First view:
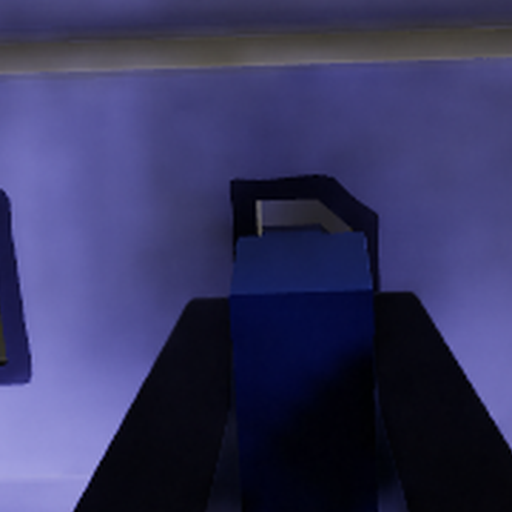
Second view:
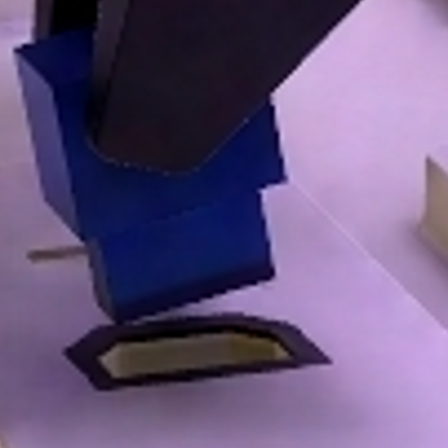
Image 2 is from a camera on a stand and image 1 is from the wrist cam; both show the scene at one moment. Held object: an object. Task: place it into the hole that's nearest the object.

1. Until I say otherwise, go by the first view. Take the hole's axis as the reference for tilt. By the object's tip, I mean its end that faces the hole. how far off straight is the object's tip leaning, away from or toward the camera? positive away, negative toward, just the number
+11°
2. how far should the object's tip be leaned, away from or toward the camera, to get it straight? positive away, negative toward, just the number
-11°
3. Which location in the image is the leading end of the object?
x=304, y=301
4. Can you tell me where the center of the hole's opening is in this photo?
x=306, y=276
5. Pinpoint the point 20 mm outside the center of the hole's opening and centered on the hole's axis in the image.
x=308, y=382
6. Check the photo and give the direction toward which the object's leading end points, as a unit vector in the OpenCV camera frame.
[0.01, -0.23, 0.97]
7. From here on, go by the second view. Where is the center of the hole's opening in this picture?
x=190, y=348
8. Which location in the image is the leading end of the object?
x=183, y=288
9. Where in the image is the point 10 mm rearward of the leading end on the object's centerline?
x=165, y=194
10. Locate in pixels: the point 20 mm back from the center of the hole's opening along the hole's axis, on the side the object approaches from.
x=192, y=155
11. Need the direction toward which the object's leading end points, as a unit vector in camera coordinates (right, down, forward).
[0.20, 0.89, 0.41]
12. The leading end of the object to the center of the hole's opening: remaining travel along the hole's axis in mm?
6.5 mm
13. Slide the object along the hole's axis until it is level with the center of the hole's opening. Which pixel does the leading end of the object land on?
x=182, y=350
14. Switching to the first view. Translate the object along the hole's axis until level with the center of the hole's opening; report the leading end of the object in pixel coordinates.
x=304, y=269
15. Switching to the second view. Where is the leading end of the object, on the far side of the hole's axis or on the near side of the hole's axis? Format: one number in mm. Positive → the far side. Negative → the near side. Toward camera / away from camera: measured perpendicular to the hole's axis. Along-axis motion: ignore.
-0.5
